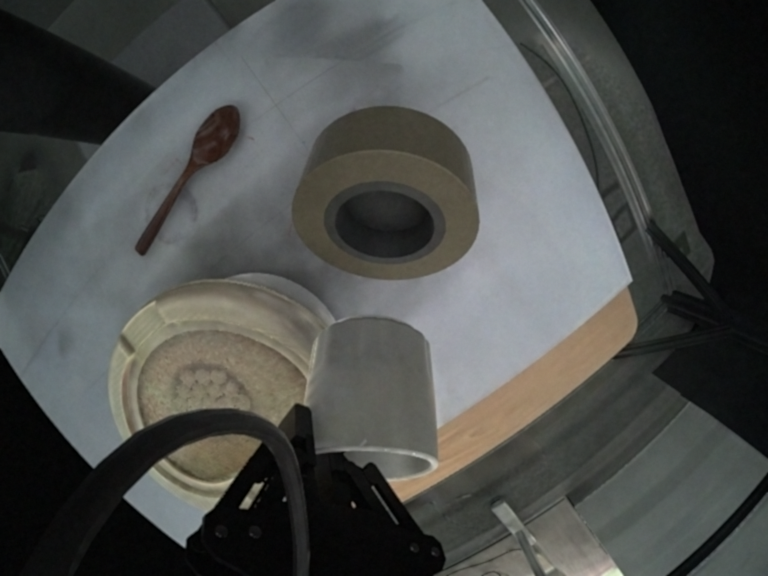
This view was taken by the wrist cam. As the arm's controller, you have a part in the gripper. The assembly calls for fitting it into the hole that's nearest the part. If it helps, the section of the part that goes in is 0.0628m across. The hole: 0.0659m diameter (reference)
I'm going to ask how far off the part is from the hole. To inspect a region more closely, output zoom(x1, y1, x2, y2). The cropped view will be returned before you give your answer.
zoom(210, 50, 650, 490)
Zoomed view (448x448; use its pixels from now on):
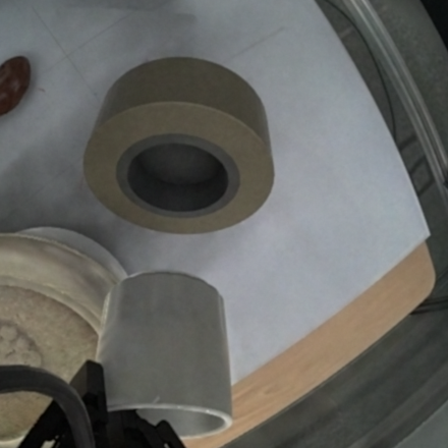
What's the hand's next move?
Swing the part's rear end 3 degrees left and 9 degrees away from the camera, pivoting on its leading end. Then guide it straight in.
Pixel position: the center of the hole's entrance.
(177, 181)
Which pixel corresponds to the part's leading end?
(165, 300)
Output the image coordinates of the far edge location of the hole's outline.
(174, 211)
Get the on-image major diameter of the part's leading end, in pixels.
104 px
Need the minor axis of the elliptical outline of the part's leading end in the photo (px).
57 px
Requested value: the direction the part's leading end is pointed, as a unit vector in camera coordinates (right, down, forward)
[0.02, -0.75, 0.66]
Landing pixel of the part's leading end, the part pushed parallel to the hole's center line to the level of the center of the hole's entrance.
(177, 181)
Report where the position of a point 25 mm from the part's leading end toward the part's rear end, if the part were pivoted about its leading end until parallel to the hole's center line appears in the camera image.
(160, 345)
